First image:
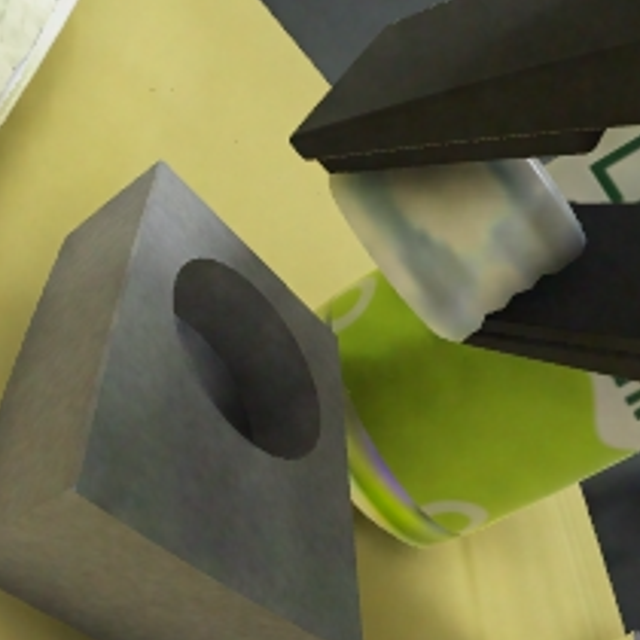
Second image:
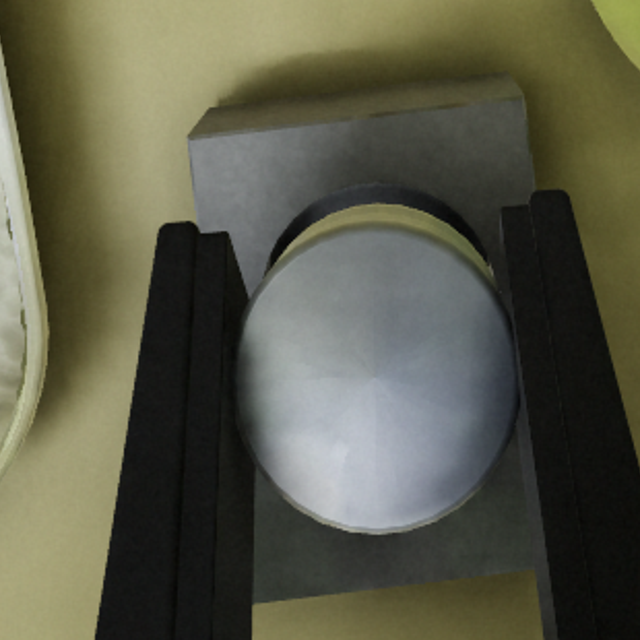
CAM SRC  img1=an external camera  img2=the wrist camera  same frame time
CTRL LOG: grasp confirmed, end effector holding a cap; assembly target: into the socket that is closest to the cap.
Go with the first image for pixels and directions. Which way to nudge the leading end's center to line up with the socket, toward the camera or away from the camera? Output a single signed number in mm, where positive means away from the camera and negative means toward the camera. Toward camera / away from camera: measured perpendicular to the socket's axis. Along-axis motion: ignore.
-3.7

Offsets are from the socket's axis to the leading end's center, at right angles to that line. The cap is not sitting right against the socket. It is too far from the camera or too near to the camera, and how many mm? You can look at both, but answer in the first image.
Too far from the camera, by 3.7 mm.

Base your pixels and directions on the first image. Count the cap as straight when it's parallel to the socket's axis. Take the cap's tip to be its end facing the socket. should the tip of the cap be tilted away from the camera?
yes
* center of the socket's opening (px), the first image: [252, 355]
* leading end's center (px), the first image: [389, 259]
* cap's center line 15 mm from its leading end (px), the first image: [479, 191]
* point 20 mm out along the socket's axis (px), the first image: [370, 283]
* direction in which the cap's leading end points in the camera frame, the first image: [-0.79, 0.58, 0.20]
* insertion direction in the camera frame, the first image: [-0.81, 0.49, 0.32]
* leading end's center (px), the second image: [380, 332]
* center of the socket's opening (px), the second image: [378, 302]
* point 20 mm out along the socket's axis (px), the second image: [378, 358]
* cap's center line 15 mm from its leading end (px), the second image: [377, 361]
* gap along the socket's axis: 22.9 mm
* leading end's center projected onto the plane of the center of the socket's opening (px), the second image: [380, 271]
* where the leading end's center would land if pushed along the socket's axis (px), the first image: [256, 340]
